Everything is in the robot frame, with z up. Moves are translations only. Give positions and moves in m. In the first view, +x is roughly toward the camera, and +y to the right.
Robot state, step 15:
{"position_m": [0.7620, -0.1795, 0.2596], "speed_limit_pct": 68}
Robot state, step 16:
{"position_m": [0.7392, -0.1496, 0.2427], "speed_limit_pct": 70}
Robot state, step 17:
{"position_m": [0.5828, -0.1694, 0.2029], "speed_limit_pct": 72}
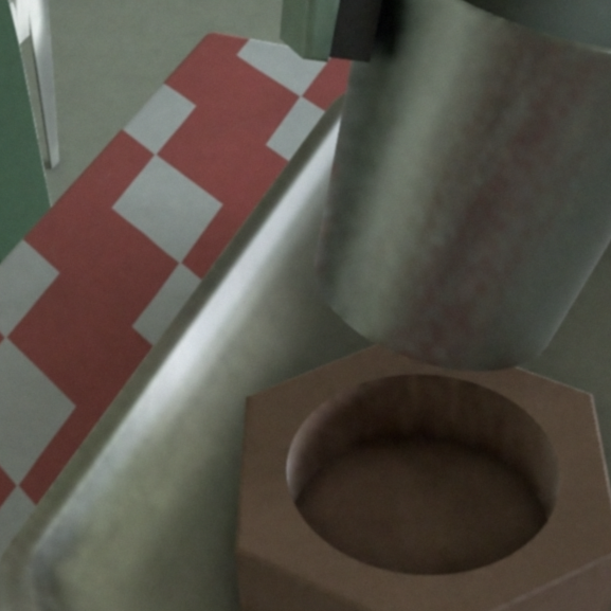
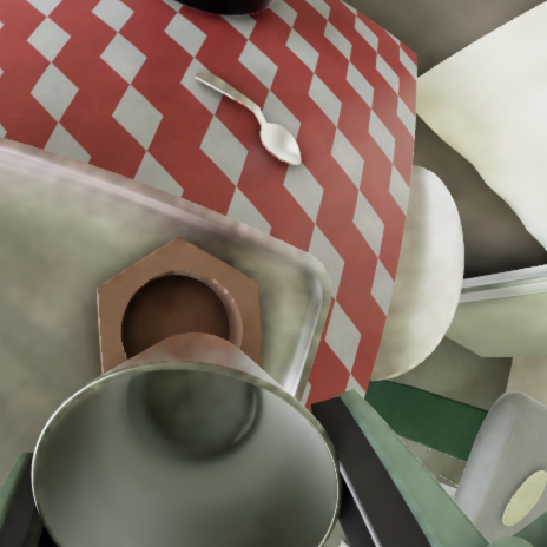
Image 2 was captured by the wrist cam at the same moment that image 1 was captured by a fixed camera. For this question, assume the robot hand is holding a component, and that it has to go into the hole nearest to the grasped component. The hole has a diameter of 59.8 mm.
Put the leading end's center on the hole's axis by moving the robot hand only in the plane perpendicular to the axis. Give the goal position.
[0.6078, -0.1720, 0.2029]
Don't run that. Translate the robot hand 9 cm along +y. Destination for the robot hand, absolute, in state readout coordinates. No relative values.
[0.5828, -0.0794, 0.2029]
